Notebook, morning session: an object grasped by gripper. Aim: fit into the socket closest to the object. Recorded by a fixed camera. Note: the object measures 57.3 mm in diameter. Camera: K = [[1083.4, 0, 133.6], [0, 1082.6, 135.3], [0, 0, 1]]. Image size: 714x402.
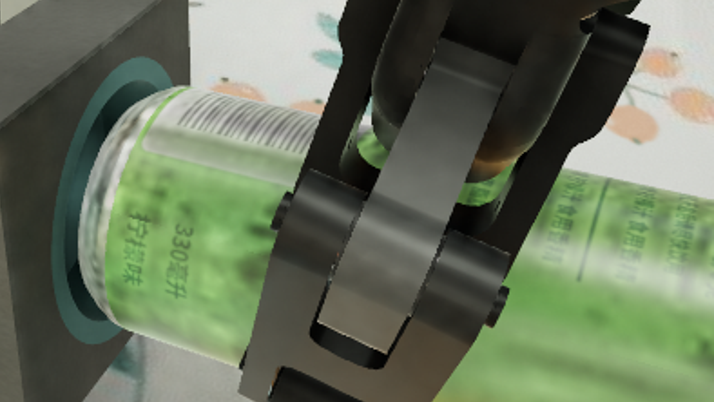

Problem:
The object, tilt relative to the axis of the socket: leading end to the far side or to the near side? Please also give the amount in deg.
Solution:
Far side, 1 deg
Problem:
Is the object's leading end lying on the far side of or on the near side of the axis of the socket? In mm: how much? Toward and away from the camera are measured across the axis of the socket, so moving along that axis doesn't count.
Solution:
Near side, 6.3 mm
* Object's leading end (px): (131, 199)
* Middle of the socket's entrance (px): (124, 200)
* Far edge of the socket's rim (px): (168, 209)
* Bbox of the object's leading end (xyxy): [75, 94, 180, 304]
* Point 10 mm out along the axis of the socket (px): (162, 208)
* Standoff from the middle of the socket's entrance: 4.6 mm
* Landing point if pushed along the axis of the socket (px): (114, 196)
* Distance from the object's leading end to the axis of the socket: 6.3 mm
